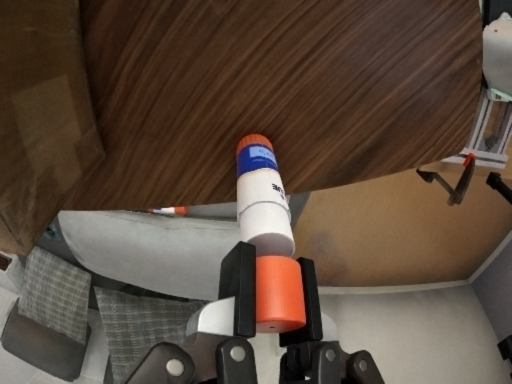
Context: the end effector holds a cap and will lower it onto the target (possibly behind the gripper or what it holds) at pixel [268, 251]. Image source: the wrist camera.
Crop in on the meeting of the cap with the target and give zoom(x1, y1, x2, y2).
zoom(230, 230, 370, 370)
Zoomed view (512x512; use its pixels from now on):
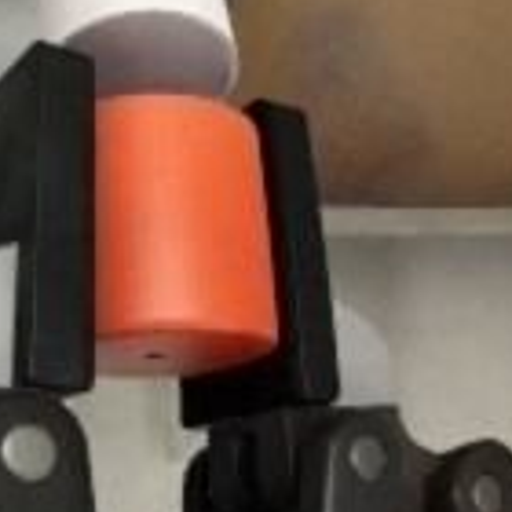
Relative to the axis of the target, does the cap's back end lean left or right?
left
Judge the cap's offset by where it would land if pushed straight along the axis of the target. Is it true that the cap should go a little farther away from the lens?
No
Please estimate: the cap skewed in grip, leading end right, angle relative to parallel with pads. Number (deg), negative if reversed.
-0.9
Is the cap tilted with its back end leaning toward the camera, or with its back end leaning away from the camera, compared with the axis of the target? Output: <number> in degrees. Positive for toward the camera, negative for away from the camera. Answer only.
-10.9
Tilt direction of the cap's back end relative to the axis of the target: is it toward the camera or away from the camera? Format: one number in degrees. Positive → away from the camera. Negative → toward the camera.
10.9
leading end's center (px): (145, 146)
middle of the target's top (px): (141, 79)
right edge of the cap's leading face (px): (257, 136)
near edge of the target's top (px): (132, 9)
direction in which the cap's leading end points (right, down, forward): [-0.02, -0.72, 0.69]
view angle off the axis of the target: 49.5°
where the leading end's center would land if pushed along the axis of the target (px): (142, 119)
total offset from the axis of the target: 7.7 mm
